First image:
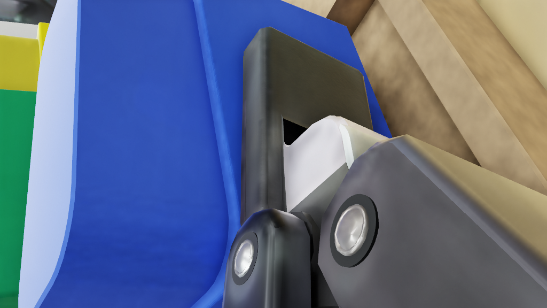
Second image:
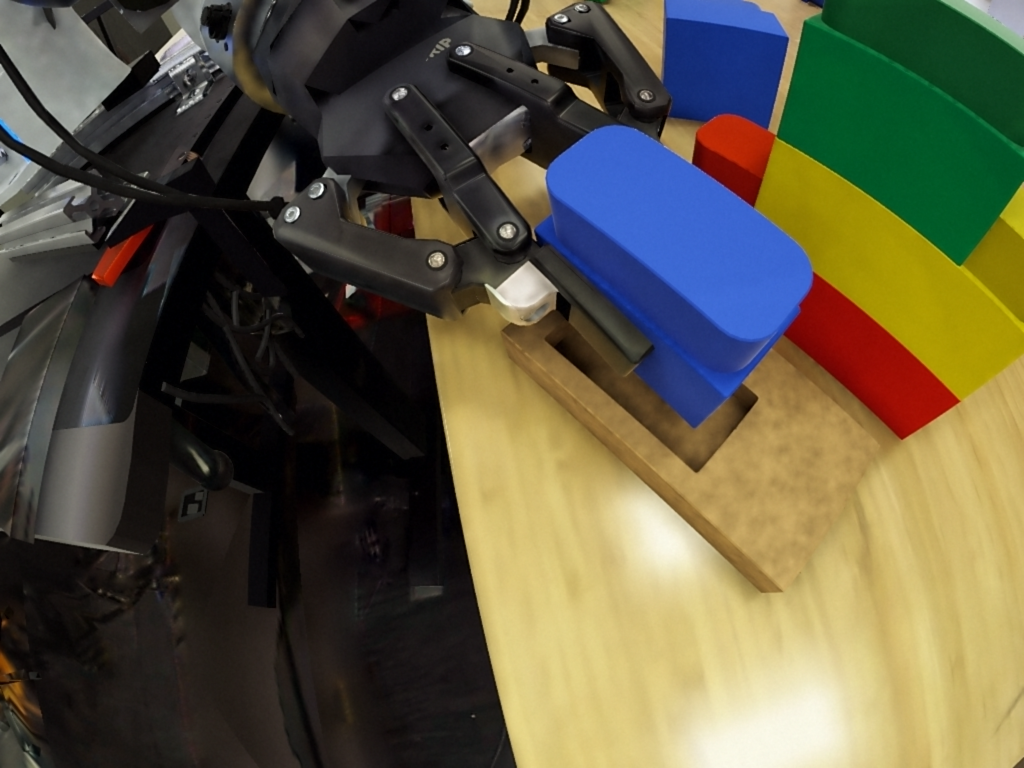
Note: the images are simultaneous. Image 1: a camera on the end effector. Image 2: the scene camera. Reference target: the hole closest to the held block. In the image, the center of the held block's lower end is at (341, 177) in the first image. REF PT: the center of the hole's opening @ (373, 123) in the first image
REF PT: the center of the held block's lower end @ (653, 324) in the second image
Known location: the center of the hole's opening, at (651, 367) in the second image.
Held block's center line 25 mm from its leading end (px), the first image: (238, 156)
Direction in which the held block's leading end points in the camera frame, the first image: [0.83, 0.18, 0.52]
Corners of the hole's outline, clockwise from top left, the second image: (542, 338), (610, 279), (759, 397), (696, 474)
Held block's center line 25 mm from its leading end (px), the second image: (662, 288)
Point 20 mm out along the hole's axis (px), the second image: (659, 334)
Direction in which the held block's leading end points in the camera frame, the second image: [0.19, 0.27, 0.95]
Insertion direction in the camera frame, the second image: [0.15, 0.42, 0.90]
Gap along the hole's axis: 6.3 mm
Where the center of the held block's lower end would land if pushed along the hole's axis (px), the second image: (651, 335)
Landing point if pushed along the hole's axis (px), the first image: (365, 177)

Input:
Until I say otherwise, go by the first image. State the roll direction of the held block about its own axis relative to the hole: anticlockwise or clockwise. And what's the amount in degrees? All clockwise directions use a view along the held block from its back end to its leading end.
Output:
1 degree clockwise

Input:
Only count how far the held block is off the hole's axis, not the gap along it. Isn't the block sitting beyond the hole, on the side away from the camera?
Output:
Yes

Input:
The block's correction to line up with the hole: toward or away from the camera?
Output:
Toward

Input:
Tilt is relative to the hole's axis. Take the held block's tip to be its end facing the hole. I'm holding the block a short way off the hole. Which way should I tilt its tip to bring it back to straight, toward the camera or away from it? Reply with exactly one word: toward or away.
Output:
toward

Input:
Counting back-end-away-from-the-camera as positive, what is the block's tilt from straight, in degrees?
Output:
-3 degrees

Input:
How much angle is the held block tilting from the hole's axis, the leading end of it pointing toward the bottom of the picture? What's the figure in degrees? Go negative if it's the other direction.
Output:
9

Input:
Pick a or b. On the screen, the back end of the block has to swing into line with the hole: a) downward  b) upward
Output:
a

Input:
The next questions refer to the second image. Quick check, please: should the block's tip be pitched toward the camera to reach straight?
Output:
Yes

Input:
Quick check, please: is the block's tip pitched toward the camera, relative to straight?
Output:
No
